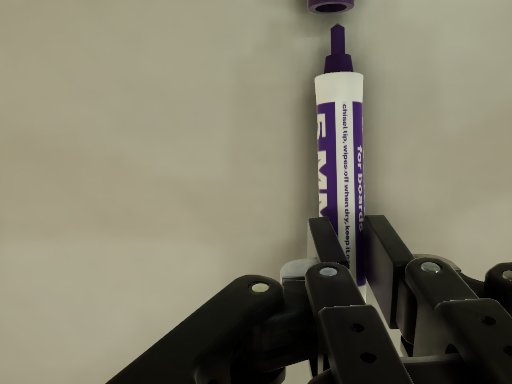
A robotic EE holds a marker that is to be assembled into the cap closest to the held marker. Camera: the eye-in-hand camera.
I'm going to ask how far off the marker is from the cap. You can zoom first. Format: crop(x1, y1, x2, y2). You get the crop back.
crop(260, 0, 410, 150)
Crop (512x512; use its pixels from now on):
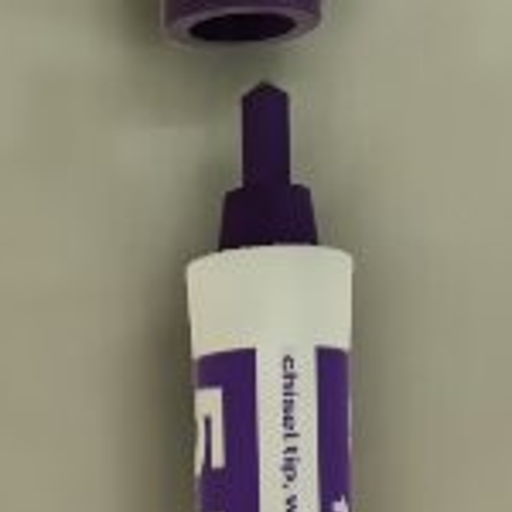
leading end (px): [264, 78]
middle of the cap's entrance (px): [242, 27]
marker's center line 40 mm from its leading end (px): [273, 462]
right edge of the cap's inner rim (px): [296, 24]
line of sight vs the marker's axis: 72.6°
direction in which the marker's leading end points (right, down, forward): [-0.03, -1.00, -0.02]
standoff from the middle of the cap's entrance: 5.7 mm
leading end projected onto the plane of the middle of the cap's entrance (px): [264, 22]
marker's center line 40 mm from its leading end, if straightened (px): [265, 464]
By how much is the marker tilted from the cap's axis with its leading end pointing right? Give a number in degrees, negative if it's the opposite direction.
-1.1
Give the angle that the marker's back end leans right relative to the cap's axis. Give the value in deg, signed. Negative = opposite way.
1.1
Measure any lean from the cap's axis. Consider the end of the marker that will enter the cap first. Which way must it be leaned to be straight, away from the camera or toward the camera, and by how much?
Toward the camera, 4.1°
